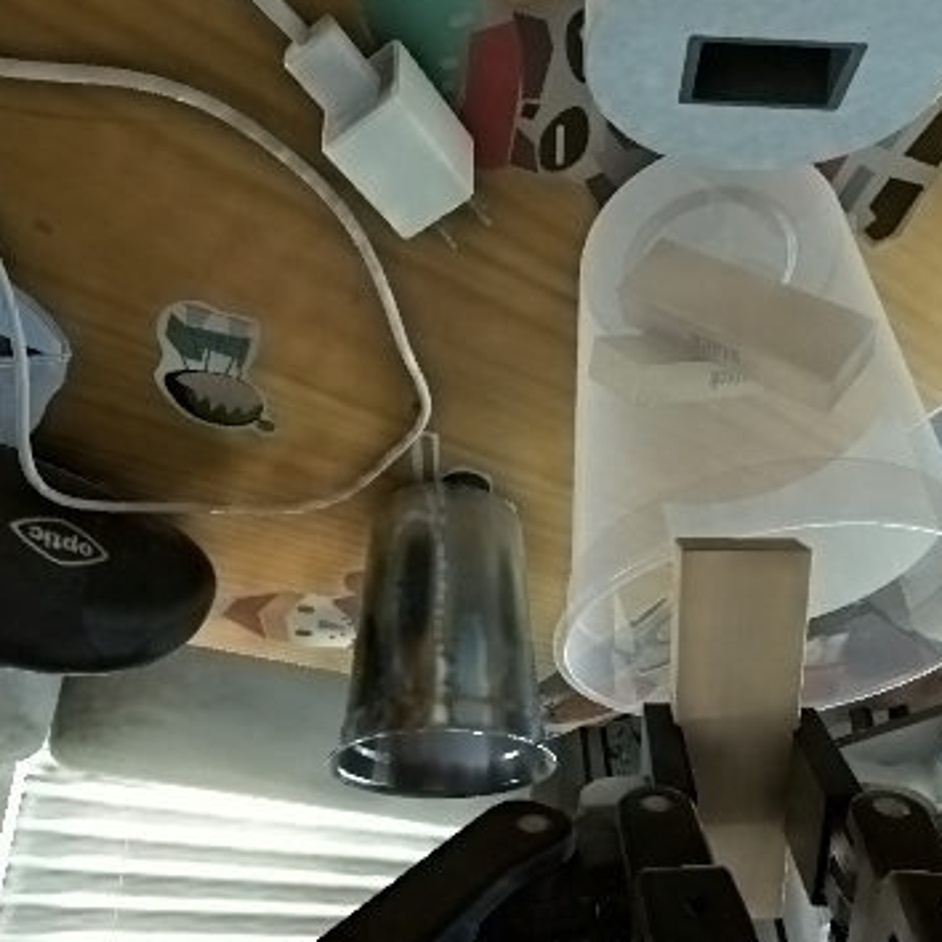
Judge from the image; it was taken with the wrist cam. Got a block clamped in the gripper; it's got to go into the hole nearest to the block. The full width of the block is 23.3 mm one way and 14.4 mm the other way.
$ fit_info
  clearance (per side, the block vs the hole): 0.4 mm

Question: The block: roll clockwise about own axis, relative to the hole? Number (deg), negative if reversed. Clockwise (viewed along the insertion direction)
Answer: 0.1

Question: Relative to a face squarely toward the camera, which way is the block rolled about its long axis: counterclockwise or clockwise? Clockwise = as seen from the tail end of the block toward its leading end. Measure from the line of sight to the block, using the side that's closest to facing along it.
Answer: Clockwise

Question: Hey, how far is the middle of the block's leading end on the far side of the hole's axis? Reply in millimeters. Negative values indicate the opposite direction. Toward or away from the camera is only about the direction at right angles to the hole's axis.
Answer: 4.2

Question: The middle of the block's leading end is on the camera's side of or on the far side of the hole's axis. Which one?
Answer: Far side

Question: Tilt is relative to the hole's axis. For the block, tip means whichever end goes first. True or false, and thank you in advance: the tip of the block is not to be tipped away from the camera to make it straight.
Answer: False

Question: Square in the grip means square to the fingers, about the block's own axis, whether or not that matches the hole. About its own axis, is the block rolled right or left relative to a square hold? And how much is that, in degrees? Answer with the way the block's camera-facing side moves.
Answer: Left, 0.3 degrees
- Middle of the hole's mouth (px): (767, 75)
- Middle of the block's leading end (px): (741, 543)
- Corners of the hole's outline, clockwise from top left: (702, 41), (852, 48), (826, 105), (691, 99)
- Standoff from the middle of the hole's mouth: 77.7 mm
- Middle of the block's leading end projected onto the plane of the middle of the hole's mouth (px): (769, 90)
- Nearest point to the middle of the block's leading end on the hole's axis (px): (738, 541)
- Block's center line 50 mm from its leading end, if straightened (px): (724, 811)
